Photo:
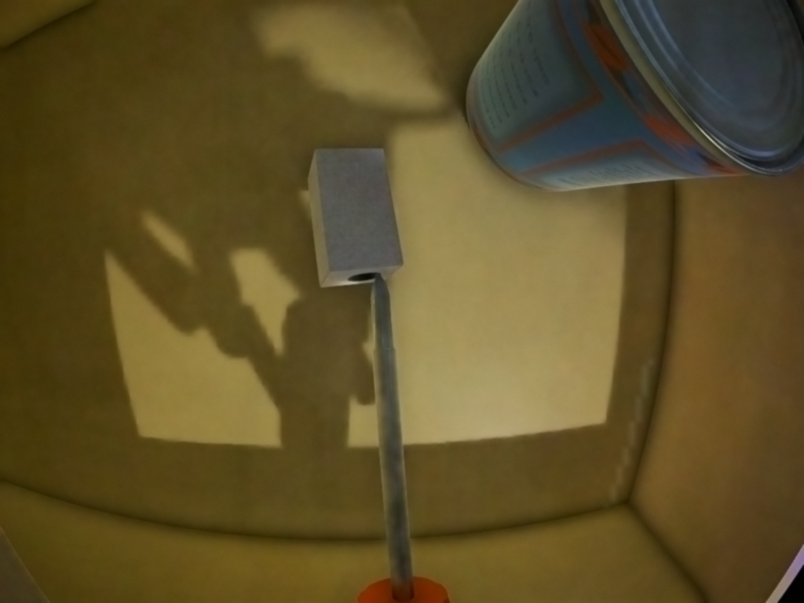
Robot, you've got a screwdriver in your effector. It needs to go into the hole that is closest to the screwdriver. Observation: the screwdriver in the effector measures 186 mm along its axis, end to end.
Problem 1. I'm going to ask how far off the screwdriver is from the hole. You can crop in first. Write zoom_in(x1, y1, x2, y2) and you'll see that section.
zoom_in(310, 260, 440, 390)
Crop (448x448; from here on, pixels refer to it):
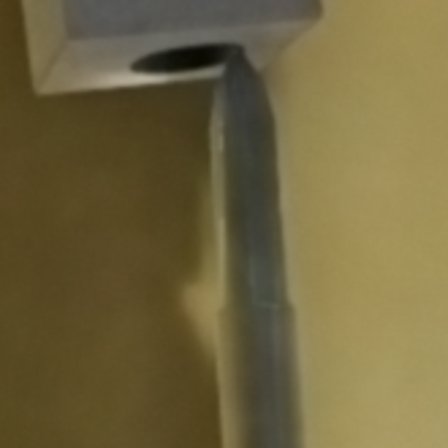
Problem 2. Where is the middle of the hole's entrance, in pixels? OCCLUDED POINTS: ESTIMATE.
(187, 59)
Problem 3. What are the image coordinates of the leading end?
(237, 55)
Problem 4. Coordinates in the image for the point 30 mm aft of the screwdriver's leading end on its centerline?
(262, 410)
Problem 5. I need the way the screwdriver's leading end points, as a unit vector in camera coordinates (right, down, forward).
[-0.07, -0.98, 0.17]
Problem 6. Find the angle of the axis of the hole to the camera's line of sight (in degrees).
78 degrees
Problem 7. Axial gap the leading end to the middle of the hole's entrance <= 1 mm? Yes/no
Yes
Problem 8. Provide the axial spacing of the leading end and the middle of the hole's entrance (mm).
0.2 mm
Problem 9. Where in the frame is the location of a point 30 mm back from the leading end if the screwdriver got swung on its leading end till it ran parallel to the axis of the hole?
(296, 405)
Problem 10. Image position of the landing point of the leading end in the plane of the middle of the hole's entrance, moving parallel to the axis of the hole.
(237, 52)
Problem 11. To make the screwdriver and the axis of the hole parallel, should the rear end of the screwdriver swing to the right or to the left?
Right
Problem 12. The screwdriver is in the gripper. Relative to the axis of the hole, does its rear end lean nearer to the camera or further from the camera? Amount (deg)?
Nearer, 2 degrees
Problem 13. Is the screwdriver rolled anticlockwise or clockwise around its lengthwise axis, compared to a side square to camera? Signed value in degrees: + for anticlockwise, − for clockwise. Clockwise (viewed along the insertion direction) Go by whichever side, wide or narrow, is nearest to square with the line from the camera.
-18
